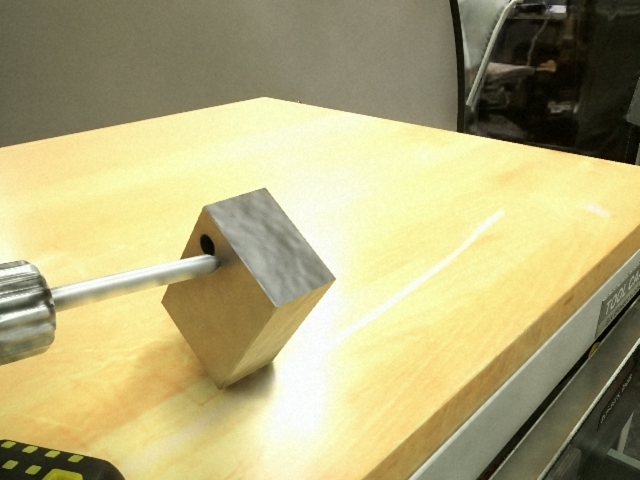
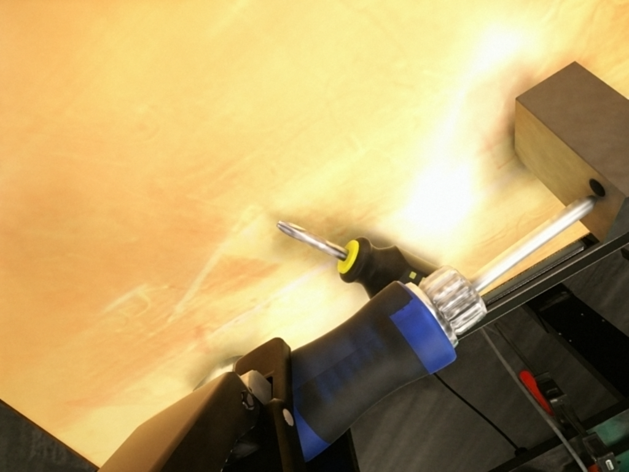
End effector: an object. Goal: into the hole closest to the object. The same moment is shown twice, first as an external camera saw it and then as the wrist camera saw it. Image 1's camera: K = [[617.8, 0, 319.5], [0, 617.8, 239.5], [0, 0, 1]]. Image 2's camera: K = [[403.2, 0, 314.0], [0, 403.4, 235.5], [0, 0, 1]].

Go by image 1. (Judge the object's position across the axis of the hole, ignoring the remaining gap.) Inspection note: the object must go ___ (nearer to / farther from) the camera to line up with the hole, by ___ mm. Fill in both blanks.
Farther from, 3.2 mm
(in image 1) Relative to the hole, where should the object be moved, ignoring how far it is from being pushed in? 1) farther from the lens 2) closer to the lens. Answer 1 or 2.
1
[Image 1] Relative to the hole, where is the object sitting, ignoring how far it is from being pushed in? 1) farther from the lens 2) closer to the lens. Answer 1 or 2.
2
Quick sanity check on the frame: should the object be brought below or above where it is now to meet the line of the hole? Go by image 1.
Above
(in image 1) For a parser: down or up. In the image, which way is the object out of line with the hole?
down
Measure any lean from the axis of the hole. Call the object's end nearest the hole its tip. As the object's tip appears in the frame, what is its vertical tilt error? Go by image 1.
Tip tilted down
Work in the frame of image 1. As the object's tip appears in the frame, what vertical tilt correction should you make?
Tip tilted up
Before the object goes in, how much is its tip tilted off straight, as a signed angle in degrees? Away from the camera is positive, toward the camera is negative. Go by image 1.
+5°
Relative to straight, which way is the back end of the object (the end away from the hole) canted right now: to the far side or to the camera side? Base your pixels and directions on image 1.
Camera side
